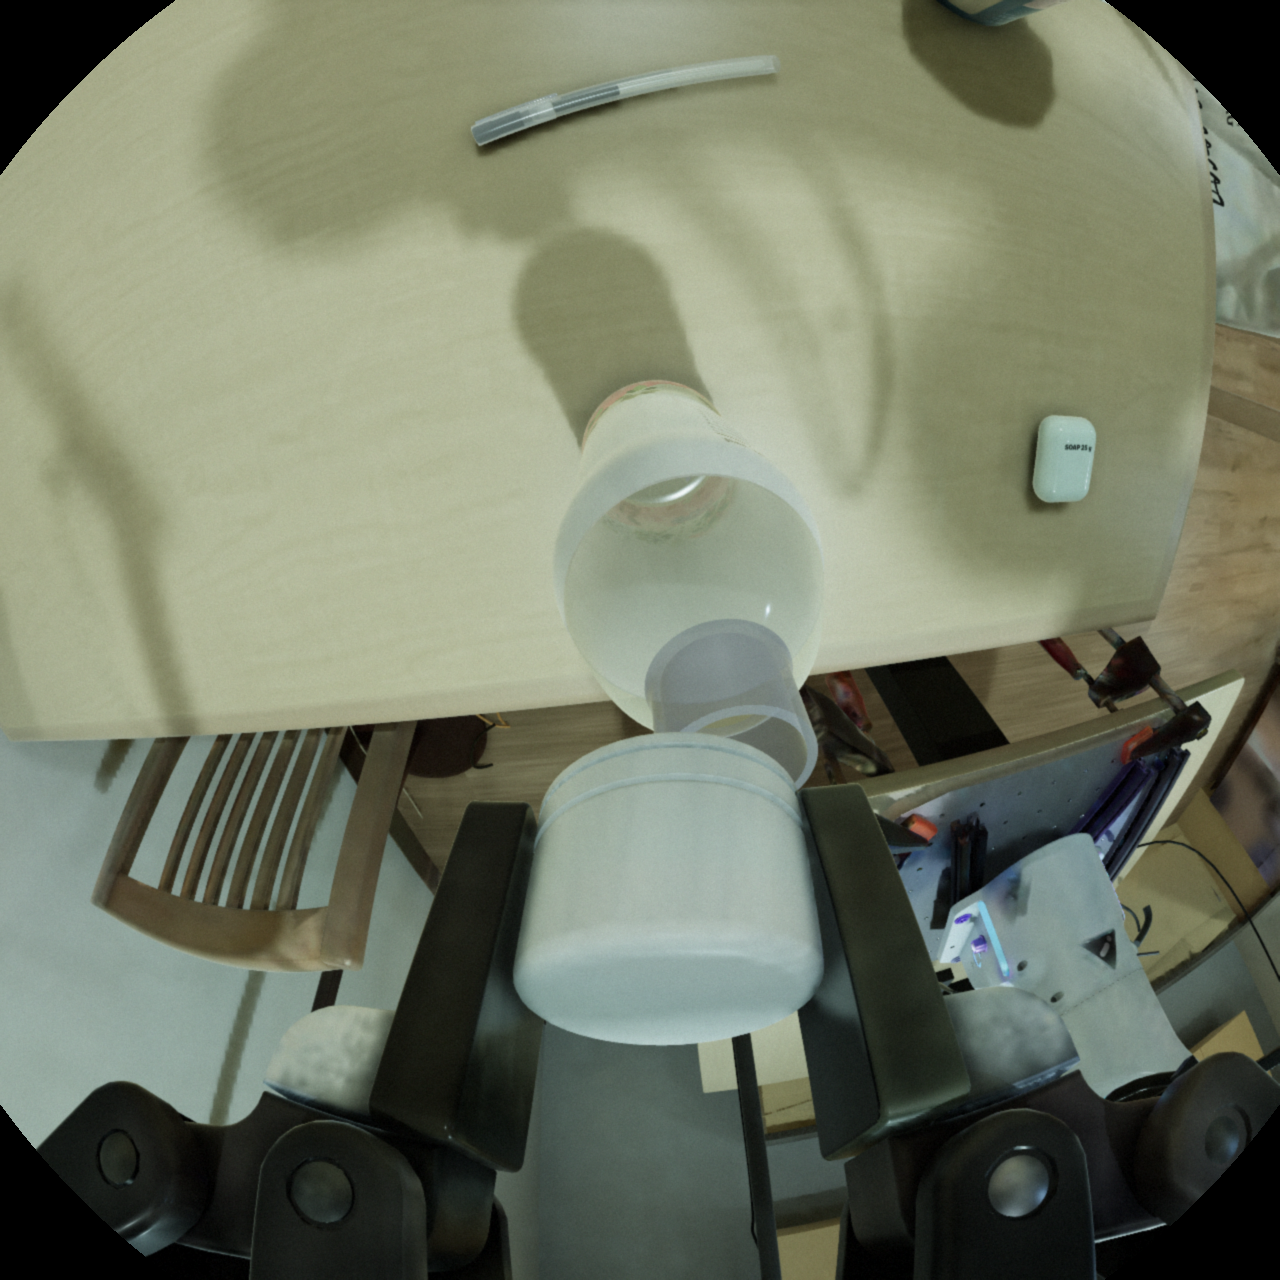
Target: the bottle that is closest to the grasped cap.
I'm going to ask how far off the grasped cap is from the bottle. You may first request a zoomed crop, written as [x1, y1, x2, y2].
[340, 570, 870, 1100]
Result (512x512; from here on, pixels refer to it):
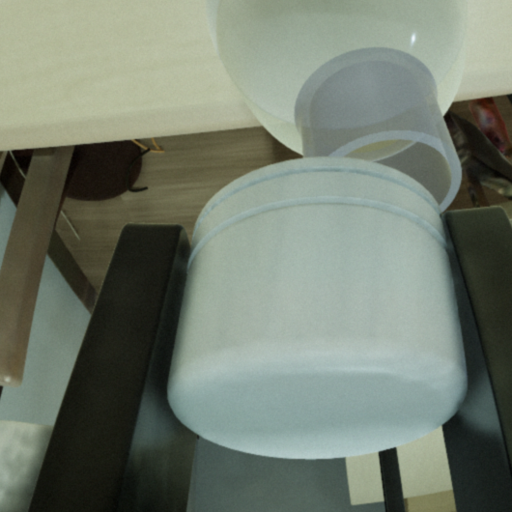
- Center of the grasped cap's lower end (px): (319, 247)
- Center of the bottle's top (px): (385, 192)
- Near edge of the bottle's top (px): (378, 132)
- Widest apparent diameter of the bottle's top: 159 px
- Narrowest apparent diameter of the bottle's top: 106 px
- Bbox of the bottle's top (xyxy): [305, 131, 461, 241]
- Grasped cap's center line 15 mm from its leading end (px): (322, 351)
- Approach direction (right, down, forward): [-0.04, -0.55, 0.84]
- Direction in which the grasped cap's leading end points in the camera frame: [0.02, -0.51, 0.86]
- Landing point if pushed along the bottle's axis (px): (311, 166)

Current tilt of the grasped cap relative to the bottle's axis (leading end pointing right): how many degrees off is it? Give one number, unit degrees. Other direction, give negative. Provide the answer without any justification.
3

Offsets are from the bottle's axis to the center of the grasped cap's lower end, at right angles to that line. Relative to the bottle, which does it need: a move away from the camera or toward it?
away

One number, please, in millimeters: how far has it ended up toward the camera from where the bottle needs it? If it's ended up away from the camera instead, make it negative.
+8 mm

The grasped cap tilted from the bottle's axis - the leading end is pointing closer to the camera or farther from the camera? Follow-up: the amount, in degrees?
3° farther

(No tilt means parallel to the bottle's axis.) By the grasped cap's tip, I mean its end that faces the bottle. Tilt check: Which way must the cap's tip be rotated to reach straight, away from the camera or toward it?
The tip must be rotated 3° toward the camera.
